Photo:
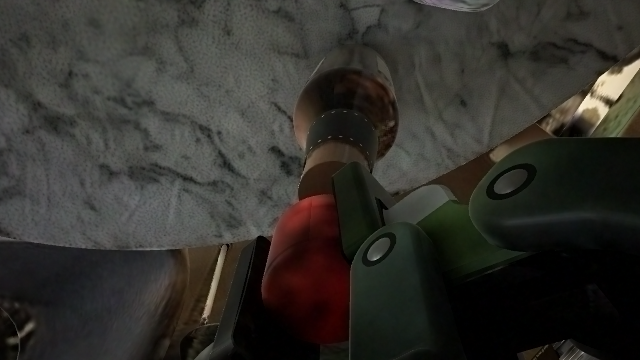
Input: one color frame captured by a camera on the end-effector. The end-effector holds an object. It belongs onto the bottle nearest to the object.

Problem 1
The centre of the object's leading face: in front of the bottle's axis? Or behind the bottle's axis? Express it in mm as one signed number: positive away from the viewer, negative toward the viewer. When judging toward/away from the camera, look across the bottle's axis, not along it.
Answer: -0.1
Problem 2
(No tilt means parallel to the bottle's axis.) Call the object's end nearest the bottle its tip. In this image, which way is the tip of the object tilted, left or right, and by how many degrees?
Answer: Left, 6.6 degrees
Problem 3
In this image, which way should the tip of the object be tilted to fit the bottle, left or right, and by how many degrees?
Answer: Right, 6.6 degrees
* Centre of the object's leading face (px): x=327, y=242
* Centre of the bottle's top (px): x=333, y=194
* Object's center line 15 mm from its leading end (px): x=329, y=282
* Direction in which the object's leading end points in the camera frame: [-0.01, -0.41, 0.91]
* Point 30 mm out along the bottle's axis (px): x=323, y=251
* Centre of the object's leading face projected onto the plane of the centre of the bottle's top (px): x=334, y=194
